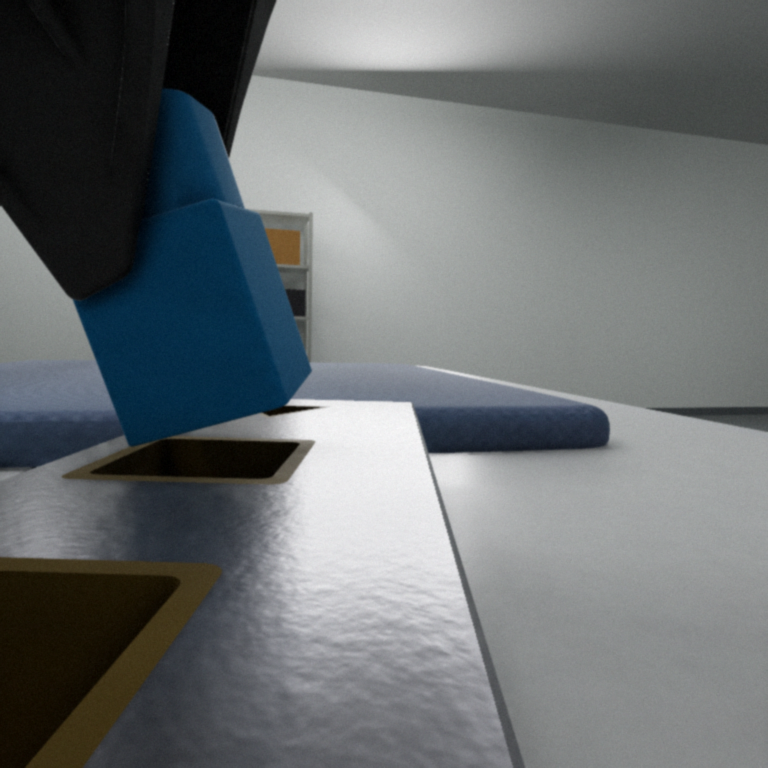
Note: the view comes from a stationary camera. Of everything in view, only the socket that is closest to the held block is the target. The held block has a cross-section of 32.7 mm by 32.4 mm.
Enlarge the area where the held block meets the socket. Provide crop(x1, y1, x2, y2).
crop(0, 140, 430, 570)
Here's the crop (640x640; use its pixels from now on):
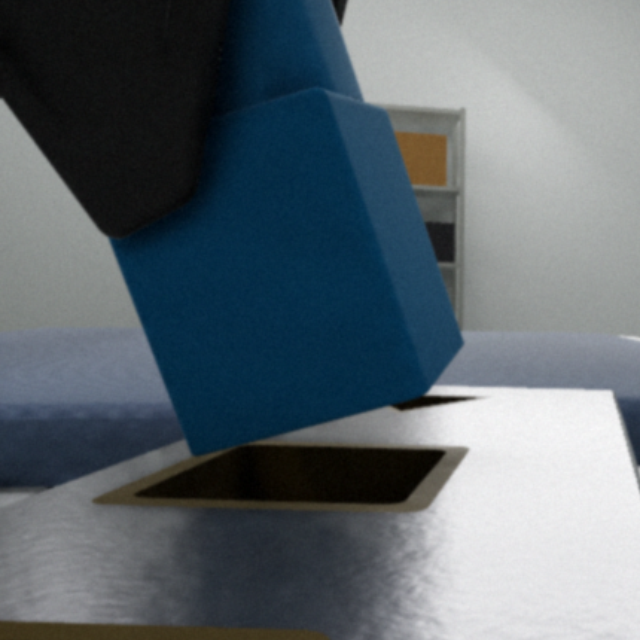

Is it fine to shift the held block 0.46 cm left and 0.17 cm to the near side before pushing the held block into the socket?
No. Swing the held block's back end 18.4 degrees right and 2.4 degrees to the far side, pivoting on its bottom. Then make that move, and push it straight in.
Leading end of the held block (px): (343, 394)
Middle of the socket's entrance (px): (310, 470)
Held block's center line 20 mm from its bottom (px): (296, 261)
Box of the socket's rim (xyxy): [125, 444, 448, 504]
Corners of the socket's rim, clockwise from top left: (125, 497), (243, 444), (448, 449), (402, 504)
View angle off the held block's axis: 80.3 degrees
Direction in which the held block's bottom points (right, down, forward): [0.27, 0.94, 0.21]
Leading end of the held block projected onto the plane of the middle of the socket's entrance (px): (343, 466)
